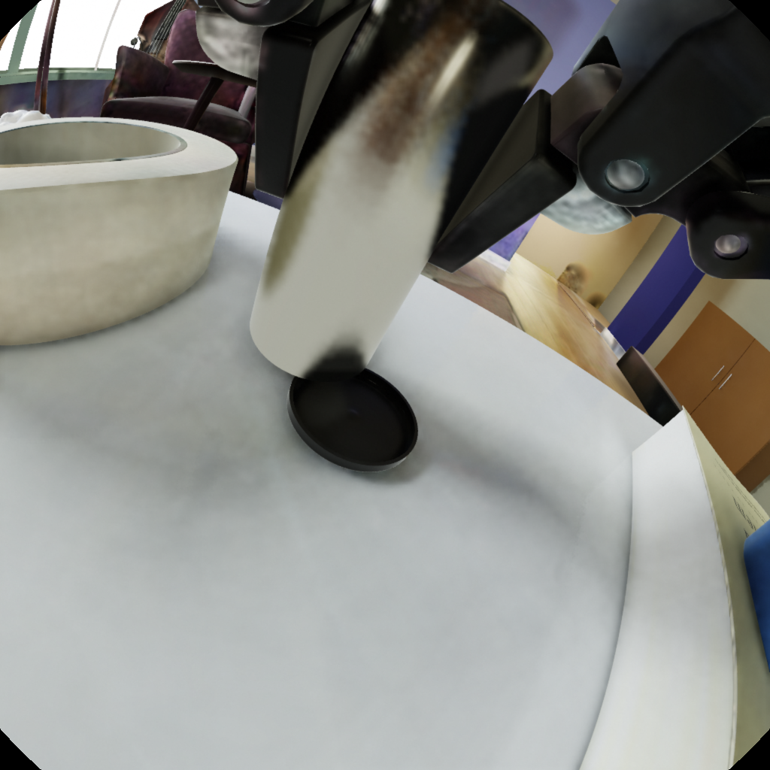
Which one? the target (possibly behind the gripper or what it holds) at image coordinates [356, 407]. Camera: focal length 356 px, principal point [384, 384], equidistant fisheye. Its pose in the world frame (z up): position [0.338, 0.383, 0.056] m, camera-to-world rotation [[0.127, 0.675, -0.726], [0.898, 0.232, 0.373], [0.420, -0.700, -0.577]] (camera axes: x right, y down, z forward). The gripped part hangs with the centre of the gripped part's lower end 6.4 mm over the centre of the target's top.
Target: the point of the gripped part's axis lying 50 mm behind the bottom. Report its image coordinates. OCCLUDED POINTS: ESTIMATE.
[400, 137]
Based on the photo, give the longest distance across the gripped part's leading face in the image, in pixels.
126 px
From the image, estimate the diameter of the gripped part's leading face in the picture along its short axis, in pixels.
81 px
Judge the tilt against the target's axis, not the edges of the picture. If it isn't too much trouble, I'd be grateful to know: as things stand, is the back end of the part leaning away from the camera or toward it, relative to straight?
Toward
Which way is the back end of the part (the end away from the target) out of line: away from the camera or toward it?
Toward it
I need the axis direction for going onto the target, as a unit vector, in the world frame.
[0.00, 0.00, -1.00]
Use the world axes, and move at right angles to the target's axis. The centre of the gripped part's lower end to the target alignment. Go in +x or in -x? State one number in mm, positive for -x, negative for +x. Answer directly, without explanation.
-15.6
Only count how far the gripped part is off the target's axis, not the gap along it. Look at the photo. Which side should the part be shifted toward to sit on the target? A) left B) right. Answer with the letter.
B
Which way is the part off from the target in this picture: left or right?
left
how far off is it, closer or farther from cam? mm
farther, 11.1 mm
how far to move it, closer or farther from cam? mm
closer, 11.1 mm
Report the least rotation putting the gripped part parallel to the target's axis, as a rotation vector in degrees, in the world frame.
[-1, -6, 0]
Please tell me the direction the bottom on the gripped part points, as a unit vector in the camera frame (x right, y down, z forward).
[-0.41, 0.63, 0.66]
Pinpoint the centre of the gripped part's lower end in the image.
[312, 332]
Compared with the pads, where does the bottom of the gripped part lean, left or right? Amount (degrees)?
Right, 1 degree
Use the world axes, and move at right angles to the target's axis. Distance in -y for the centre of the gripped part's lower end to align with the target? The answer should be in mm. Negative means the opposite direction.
-13.4
